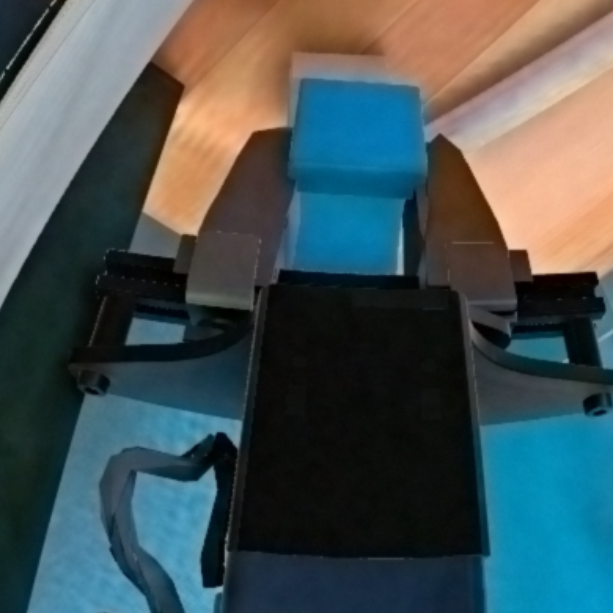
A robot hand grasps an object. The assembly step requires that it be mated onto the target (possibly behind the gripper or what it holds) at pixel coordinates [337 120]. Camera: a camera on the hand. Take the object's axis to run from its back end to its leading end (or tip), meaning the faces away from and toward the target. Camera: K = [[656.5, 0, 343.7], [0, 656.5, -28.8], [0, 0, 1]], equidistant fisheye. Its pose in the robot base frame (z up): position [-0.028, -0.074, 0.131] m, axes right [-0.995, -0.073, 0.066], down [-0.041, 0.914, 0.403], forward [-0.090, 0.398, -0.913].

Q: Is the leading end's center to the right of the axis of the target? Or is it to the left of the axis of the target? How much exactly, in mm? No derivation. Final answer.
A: right, 2.2 mm
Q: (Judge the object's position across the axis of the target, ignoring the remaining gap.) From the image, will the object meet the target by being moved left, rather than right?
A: Yes
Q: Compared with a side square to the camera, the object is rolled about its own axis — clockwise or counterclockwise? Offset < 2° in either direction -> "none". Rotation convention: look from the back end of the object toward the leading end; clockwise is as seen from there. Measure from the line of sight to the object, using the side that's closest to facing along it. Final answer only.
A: clockwise
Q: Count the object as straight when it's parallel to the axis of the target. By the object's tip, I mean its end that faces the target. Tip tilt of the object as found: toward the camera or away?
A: As found, the tip is tilted 5° toward the camera.
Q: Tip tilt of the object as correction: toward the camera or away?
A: As correction, the tip should be tilted 5° away from the camera.
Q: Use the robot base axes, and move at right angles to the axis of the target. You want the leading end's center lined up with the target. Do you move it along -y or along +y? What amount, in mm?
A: +y, 2.0 mm
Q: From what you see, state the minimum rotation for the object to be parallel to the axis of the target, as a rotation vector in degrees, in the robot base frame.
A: [5, -5, 0]
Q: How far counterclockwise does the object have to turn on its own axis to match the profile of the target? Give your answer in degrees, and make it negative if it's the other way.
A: 0
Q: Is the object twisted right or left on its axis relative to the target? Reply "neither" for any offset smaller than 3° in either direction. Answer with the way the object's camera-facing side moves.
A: neither
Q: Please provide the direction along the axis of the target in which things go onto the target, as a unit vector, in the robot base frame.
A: [0.00, 0.00, -1.00]
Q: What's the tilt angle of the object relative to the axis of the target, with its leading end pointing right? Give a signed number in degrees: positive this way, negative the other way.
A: 6
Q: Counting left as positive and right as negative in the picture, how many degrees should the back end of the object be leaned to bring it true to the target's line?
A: -6°
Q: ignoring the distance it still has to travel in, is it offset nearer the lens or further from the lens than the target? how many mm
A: nearer the lens, 1.7 mm
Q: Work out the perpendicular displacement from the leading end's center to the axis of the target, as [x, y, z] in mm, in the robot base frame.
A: [2.0, 2.0, 0.0]
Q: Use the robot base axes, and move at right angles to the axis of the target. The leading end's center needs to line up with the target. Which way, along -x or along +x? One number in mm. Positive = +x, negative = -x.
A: 2.0
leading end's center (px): [350, 166]
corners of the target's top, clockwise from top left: [289, 76], [391, 79], [380, 159], [286, 157]
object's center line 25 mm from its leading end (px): [347, 239]
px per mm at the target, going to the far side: 2.7
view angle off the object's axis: 46°
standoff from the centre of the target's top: 23.2 mm
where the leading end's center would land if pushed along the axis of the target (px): [344, 115]
